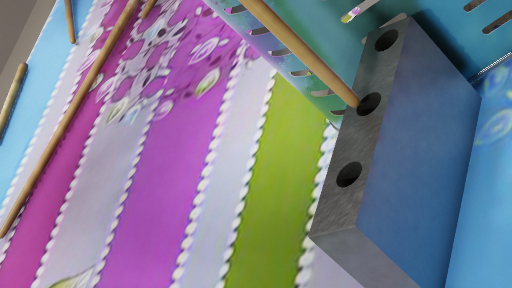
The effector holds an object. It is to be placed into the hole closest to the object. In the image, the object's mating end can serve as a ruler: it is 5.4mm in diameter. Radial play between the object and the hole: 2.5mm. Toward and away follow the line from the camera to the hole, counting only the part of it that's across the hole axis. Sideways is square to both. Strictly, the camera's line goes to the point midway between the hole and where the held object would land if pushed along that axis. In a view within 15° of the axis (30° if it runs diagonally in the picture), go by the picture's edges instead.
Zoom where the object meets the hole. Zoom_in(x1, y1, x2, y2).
zoom_in(300, 40, 400, 140)
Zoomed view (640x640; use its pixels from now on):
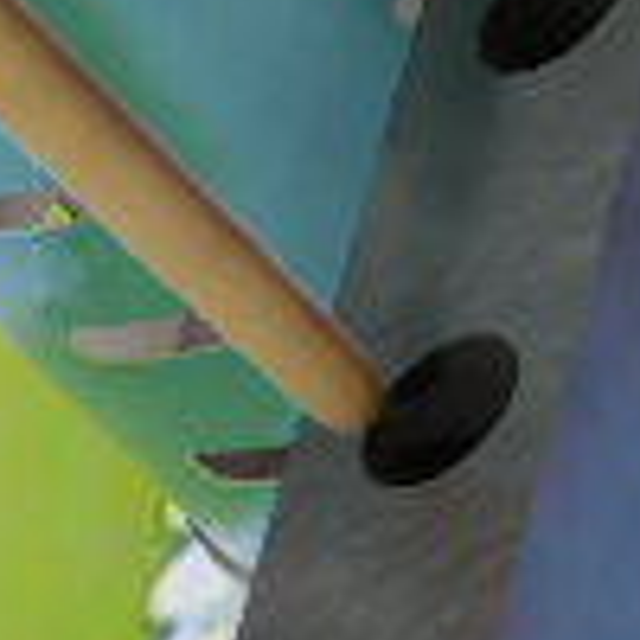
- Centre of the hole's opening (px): (439, 410)
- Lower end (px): (368, 415)
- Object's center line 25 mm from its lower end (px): (73, 121)
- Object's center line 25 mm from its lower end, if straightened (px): (87, 123)
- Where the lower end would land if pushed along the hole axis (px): (391, 439)

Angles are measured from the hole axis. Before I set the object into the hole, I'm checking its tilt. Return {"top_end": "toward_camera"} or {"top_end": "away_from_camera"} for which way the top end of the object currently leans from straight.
{"top_end": "away_from_camera"}

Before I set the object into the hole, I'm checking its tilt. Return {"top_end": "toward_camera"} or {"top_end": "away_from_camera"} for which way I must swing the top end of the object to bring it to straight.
{"top_end": "toward_camera"}

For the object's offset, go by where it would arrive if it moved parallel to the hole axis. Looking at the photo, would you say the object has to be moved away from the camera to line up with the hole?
No

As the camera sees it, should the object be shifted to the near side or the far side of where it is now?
the near side
